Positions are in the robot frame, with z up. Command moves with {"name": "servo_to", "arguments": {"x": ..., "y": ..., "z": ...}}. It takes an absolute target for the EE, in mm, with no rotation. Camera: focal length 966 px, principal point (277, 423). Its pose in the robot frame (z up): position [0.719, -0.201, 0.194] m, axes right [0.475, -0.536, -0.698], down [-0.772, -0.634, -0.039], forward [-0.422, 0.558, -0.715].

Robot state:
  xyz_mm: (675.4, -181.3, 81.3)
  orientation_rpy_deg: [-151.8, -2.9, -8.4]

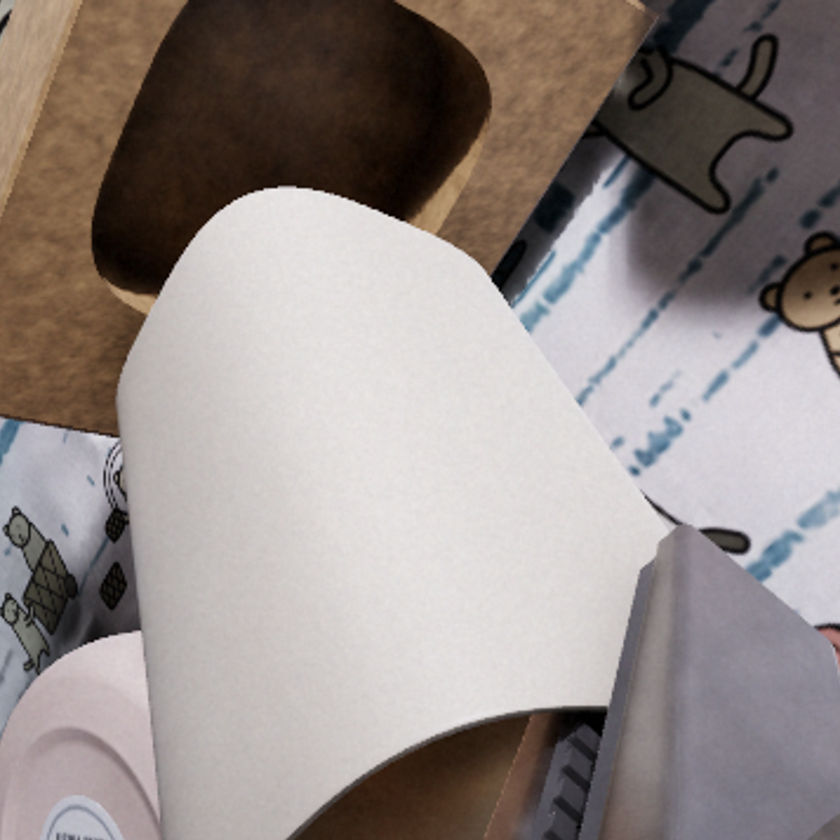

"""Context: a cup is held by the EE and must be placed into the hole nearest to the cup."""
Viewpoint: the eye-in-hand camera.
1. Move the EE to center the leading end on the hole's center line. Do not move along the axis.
{"name": "servo_to", "arguments": {"x": 703.7, "y": -177.6, "z": 95.7}}

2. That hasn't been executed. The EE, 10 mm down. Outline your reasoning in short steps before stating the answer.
Now at (675.4, -181.3, 81.3)
Move by (0.0, 0.0, -10.0)
x: 675.4 + 0.0 = 675.4
y: -181.3 + 0.0 = -181.3
z: 81.3 - 10.0 = 71.3
=> {"name": "servo_to", "arguments": {"x": 675.4, "y": -181.3, "z": 71.3}}
